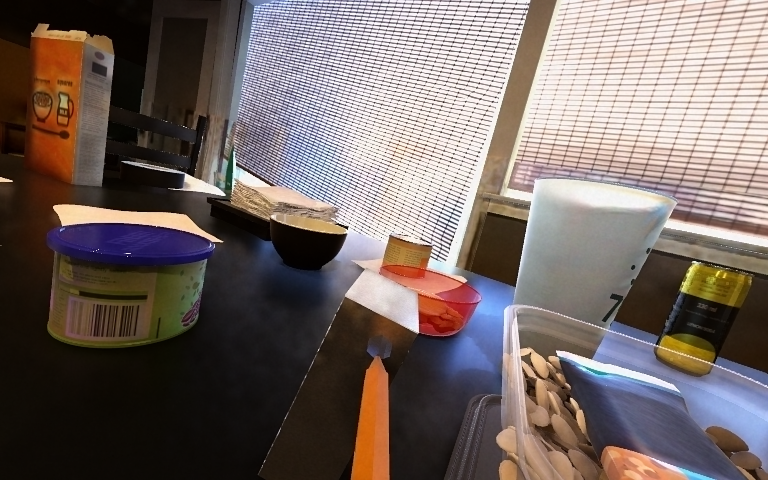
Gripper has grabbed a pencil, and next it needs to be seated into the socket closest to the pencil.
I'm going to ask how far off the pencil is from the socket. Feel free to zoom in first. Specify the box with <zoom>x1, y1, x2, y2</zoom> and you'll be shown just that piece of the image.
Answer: <zoom>320, 310, 420, 410</zoom>
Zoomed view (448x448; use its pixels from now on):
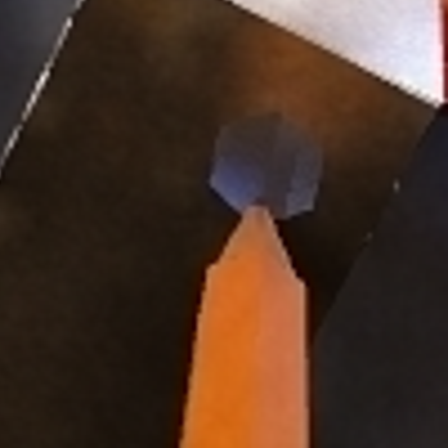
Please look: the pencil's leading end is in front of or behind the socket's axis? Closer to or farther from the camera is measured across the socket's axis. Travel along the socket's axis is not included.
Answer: behind
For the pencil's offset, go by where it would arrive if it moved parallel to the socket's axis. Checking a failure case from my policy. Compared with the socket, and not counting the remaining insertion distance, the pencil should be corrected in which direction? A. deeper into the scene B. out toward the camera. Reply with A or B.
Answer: B
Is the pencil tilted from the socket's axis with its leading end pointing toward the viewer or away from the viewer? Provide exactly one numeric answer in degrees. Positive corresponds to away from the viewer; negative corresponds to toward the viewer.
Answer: 5
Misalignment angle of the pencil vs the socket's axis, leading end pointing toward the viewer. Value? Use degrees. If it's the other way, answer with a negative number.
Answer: -5
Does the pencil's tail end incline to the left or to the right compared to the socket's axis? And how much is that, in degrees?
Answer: right, 5°
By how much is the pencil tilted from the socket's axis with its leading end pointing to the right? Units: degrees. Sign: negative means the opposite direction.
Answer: -5
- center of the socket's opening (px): (266, 167)
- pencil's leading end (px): (258, 199)
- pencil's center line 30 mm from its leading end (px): (243, 426)
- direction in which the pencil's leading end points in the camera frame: [0.01, -0.07, 1.00]
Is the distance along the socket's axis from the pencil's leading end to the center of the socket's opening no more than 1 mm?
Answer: yes
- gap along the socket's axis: 0.0007 m
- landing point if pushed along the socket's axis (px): (259, 195)
